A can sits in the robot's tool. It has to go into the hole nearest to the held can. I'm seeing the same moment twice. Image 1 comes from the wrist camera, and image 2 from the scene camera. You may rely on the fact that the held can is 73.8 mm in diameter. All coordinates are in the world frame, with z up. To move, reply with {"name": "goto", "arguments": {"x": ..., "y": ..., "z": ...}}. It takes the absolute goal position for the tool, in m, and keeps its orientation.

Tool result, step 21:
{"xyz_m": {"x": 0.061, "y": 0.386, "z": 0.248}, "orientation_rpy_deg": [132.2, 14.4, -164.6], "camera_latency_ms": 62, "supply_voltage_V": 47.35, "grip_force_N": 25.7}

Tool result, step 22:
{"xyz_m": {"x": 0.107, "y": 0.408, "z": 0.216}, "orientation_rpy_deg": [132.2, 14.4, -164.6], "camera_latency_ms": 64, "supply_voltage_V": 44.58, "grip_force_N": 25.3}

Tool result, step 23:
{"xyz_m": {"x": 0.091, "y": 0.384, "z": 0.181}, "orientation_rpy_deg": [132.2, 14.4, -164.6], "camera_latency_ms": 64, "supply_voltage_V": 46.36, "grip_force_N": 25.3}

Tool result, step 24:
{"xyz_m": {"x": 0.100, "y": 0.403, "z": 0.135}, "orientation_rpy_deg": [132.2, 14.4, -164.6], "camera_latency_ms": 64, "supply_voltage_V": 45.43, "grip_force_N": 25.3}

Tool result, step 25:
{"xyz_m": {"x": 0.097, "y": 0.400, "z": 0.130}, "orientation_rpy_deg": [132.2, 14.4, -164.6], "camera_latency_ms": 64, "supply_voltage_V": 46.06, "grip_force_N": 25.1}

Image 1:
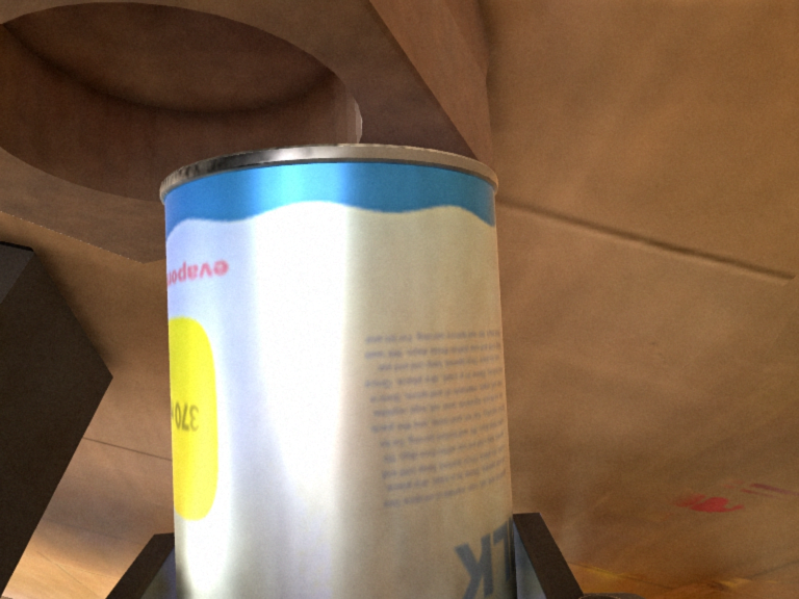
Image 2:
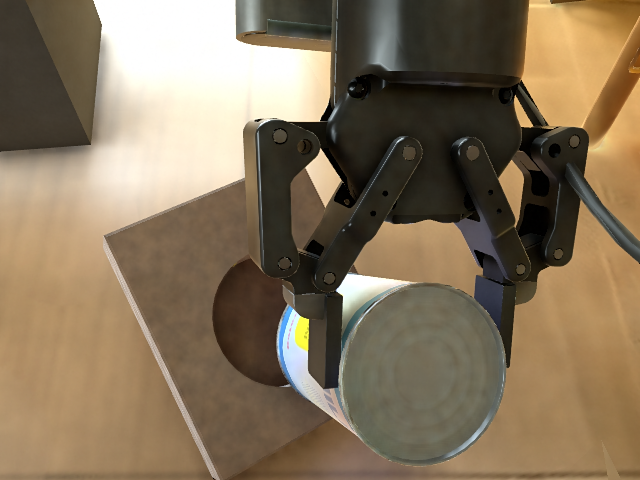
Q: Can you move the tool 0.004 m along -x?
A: {"name": "goto", "arguments": {"x": 0.093, "y": 0.400, "z": 0.130}}

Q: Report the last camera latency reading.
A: 64 ms

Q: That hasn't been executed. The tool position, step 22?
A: {"x": 0.107, "y": 0.408, "z": 0.216}
